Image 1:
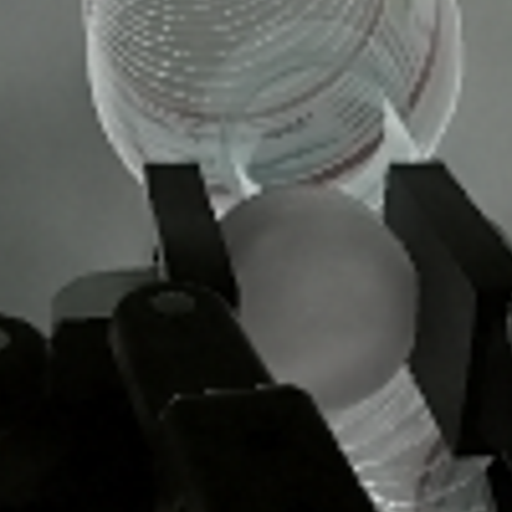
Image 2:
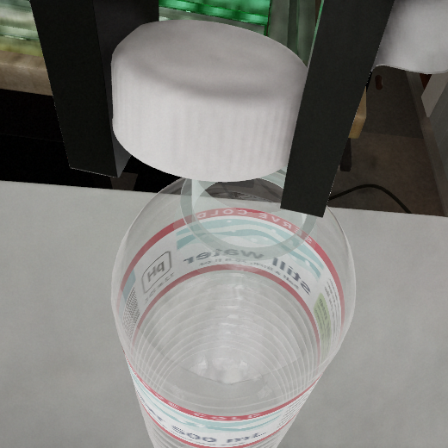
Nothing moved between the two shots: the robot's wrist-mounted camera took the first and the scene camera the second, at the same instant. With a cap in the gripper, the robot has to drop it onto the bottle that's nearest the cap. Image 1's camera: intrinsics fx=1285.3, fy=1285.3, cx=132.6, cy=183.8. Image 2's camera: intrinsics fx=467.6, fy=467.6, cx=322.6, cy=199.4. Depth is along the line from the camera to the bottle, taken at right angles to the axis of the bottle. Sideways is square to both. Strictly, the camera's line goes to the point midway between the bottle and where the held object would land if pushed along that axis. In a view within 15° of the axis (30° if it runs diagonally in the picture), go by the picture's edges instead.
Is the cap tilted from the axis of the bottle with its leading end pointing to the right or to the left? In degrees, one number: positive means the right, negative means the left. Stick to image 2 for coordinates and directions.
-1
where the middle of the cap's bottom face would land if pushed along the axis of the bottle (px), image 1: (263,196)
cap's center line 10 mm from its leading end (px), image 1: (313,313)
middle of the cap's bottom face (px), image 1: (296,287)
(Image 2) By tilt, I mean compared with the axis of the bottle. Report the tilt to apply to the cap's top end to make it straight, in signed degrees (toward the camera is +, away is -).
+12°
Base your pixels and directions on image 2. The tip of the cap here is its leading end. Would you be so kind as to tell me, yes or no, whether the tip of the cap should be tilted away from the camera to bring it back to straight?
Yes
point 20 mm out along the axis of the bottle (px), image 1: (347,209)
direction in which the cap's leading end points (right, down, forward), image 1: [-0.07, -0.24, 0.97]
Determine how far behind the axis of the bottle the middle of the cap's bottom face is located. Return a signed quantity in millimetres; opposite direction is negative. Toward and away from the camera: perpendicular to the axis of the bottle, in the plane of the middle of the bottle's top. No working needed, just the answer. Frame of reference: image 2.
-7
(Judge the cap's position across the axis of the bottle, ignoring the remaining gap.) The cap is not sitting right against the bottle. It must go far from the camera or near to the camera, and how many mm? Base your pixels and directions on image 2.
Far from the camera, by 7 mm.
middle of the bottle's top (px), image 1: (315,145)
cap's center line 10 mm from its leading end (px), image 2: (217,63)
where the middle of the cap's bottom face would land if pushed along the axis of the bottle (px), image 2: (207,222)
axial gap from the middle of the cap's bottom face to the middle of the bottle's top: 26 mm
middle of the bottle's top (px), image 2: (251,198)
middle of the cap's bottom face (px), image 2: (211,125)
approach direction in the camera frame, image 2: [-0.21, 0.61, 0.76]
